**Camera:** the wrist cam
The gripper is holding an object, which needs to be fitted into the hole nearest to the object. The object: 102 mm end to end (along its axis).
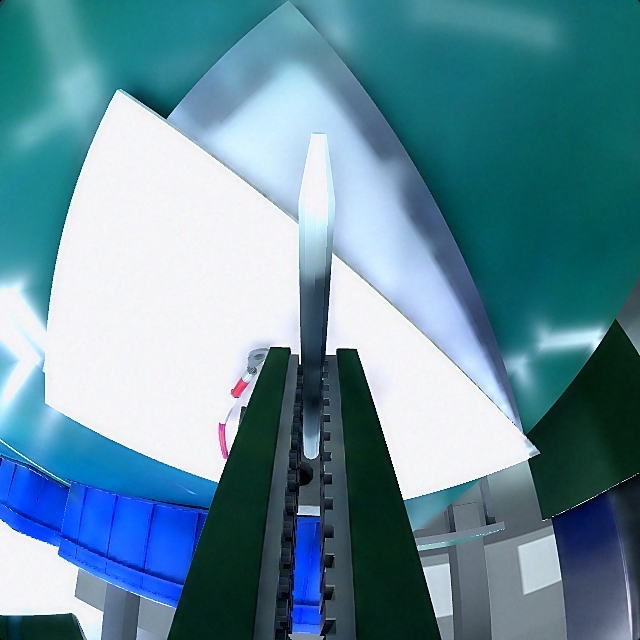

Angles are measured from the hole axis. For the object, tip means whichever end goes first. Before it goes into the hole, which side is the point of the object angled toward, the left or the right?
It's angled toward the right.
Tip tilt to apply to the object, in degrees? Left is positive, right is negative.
+7°
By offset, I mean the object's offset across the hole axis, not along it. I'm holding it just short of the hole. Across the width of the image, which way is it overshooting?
To the right.
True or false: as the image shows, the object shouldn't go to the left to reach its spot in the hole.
False
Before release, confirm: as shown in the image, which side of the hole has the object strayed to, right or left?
Right
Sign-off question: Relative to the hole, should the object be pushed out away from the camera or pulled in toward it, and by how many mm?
In toward the camera, 4.2 mm
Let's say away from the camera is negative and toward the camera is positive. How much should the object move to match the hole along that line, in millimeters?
+4.2 mm
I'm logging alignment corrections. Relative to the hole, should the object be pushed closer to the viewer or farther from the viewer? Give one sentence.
It should be pushed closer to the viewer.
